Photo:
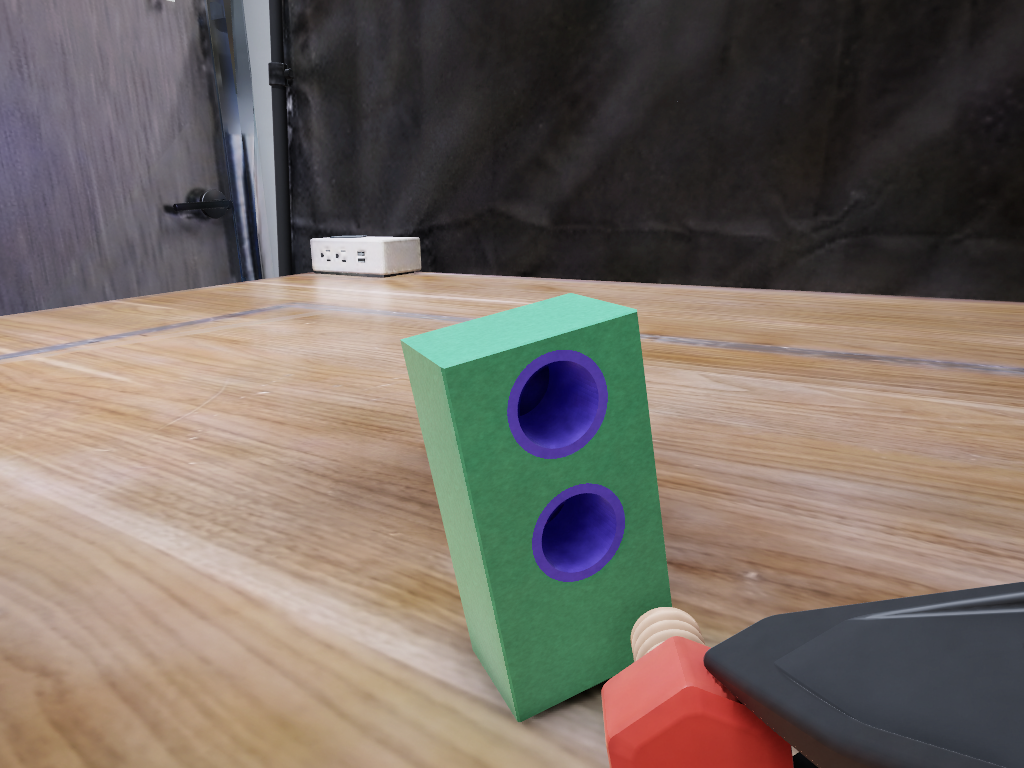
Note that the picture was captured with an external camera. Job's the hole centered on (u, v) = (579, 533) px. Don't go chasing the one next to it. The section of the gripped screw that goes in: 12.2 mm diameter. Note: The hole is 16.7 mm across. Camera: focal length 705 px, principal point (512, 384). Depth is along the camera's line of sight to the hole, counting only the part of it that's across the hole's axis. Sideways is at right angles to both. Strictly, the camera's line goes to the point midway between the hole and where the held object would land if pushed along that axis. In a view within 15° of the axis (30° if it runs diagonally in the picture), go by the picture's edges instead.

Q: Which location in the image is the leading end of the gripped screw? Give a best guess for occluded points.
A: (665, 636)
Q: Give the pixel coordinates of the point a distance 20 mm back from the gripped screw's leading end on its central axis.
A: (684, 708)
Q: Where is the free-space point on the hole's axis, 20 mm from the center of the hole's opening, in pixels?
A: (636, 582)
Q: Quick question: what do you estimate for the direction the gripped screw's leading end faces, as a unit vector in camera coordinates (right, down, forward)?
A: [0.07, -0.18, 0.98]
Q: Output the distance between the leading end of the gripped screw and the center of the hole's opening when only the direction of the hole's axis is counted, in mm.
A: 22.2
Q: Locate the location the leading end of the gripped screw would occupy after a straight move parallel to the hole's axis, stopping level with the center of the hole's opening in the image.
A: (600, 576)
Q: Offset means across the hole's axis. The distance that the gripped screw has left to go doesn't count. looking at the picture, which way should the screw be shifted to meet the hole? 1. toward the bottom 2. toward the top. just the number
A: 2
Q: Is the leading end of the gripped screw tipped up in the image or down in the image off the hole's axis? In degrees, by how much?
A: 16.6 degrees up
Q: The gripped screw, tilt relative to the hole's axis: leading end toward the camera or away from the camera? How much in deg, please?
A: 22.9 degrees away
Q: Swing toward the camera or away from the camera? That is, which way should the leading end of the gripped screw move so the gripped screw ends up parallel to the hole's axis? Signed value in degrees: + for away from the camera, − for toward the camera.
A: -22.9
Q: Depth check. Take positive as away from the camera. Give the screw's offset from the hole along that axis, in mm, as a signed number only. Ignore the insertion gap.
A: +11.1
